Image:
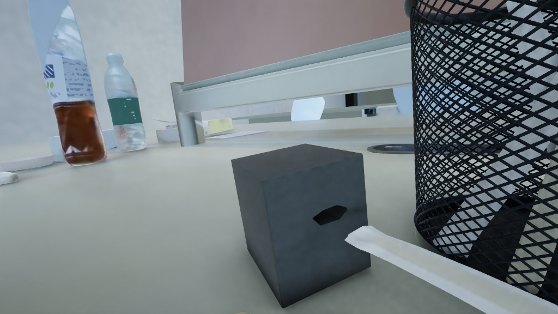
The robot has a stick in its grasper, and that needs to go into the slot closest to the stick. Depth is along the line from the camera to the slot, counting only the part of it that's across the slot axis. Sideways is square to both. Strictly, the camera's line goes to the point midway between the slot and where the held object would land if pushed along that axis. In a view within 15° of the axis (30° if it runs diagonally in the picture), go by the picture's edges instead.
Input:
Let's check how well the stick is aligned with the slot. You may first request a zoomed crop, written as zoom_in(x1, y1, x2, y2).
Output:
zoom_in(240, 4, 550, 314)
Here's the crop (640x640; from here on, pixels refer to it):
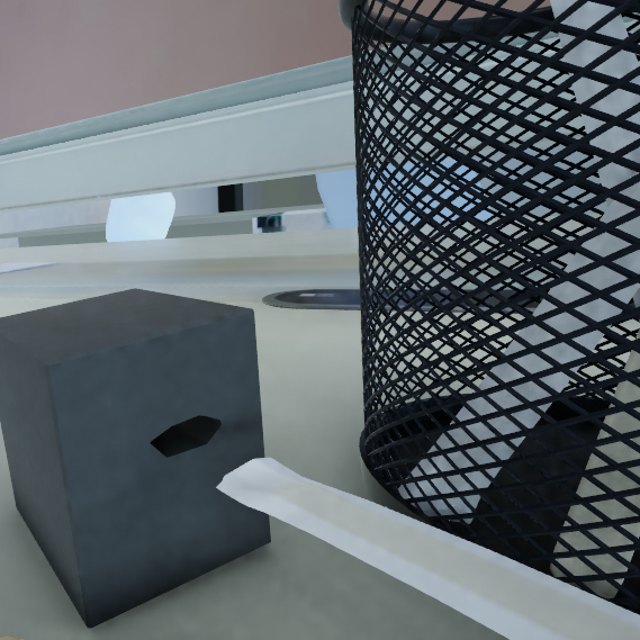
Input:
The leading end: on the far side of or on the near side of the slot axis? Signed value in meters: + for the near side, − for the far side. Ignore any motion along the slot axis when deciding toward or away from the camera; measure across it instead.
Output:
0.0016
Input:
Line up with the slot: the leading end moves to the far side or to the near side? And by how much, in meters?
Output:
Far side, 0.0016 m
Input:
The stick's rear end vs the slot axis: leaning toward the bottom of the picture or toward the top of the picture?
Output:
Up
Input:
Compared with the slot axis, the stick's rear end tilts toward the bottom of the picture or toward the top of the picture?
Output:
Up
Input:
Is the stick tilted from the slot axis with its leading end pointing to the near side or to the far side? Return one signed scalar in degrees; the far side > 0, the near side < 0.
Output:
-7
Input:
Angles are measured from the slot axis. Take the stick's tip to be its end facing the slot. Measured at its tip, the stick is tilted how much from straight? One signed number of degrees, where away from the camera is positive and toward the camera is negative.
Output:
-7°
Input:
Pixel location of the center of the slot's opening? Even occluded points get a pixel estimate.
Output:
(187, 435)
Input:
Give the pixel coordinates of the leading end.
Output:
(240, 472)
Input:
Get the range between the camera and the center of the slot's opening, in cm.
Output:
8.4 cm
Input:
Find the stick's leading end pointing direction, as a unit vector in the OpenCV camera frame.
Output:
[-0.53, -0.12, 0.84]
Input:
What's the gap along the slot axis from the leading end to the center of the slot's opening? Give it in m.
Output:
0.0142 m
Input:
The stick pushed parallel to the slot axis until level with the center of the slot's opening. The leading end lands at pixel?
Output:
(178, 434)
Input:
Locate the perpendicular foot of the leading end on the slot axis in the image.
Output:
(250, 472)
